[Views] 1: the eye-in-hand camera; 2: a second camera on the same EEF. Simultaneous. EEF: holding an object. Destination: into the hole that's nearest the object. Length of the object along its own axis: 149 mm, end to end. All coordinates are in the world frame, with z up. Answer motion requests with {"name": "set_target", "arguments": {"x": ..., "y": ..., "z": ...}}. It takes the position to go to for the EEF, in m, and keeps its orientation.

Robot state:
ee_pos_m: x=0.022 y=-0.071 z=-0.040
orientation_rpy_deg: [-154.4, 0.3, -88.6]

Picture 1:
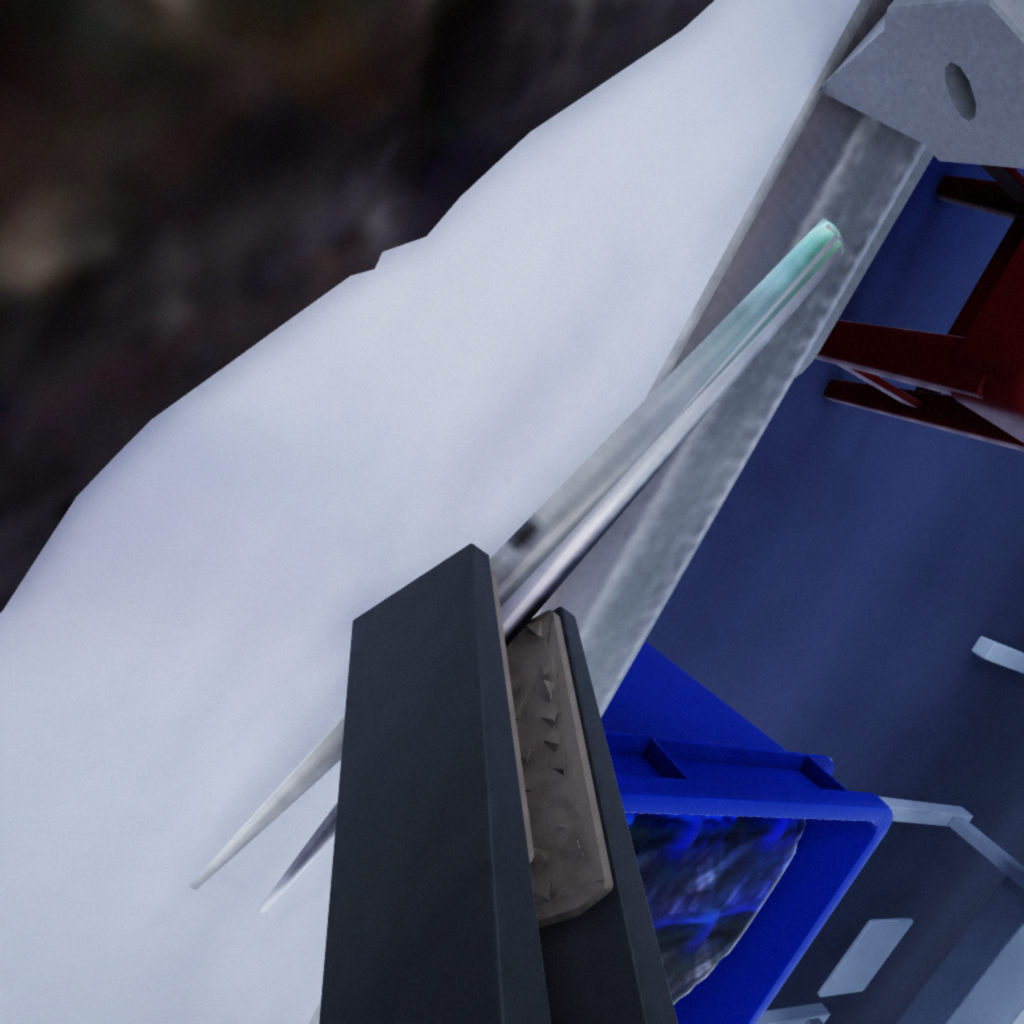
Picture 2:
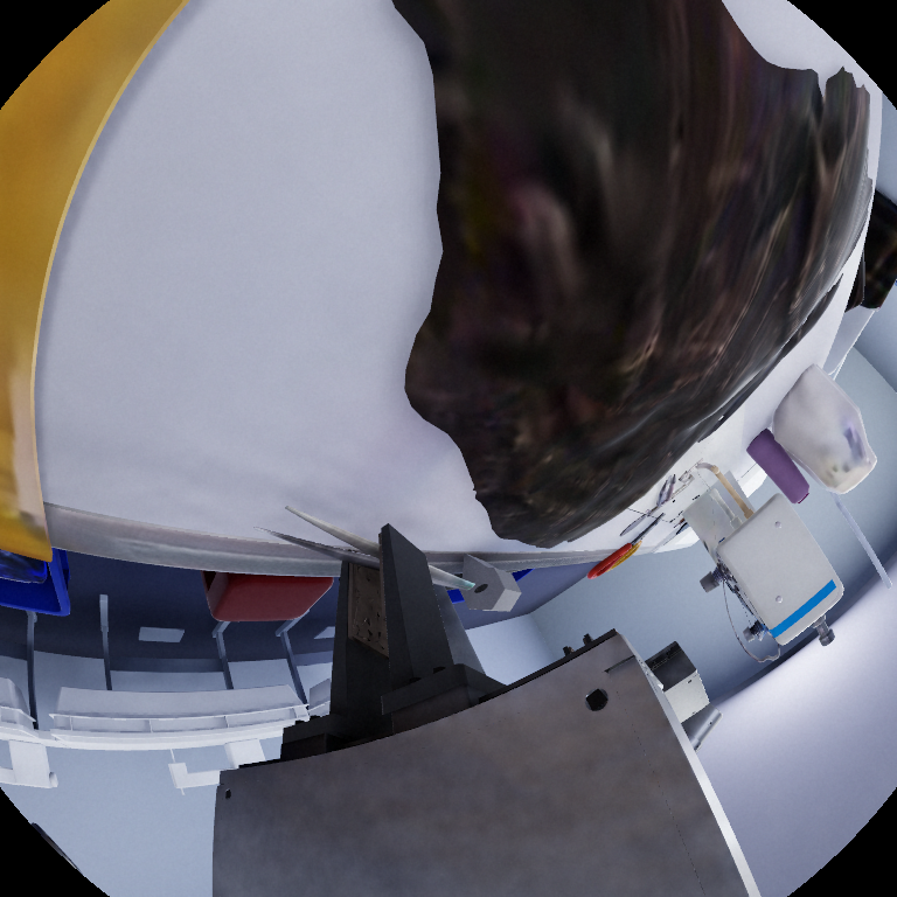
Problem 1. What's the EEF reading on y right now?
-0.071

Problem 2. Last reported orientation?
[-154.4, 0.3, -88.6]
